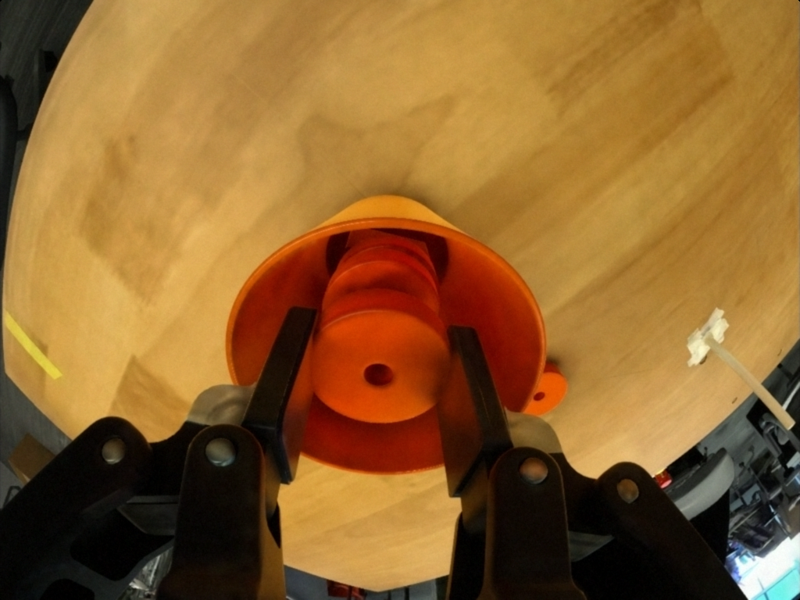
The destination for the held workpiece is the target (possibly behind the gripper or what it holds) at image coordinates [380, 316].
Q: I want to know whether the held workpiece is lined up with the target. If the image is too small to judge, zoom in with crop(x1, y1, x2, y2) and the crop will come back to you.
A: crop(270, 210, 530, 470)
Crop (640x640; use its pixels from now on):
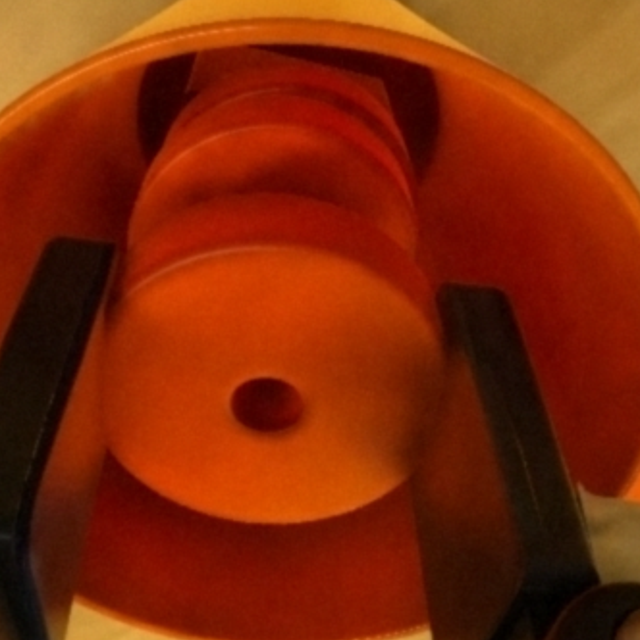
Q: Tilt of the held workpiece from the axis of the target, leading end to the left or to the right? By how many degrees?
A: 0 degrees
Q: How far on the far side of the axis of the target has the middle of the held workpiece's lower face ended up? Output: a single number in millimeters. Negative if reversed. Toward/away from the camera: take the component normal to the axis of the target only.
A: -0.1
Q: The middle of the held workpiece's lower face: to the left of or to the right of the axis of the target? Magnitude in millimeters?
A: 0.0 mm
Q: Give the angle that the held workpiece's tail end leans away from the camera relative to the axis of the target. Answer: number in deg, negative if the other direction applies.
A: 2
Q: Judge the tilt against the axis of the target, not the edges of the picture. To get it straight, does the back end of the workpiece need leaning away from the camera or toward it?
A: Toward the camera
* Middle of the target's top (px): (272, 261)
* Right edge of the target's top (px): (420, 267)
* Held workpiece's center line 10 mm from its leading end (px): (266, 405)
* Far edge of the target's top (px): (267, 377)
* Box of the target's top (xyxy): [126, 122, 420, 376]
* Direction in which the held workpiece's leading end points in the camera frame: [-0.02, -0.49, 0.87]
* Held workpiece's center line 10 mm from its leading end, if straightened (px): (266, 403)
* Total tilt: 2 degrees
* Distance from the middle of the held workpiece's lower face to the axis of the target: 0.1 mm
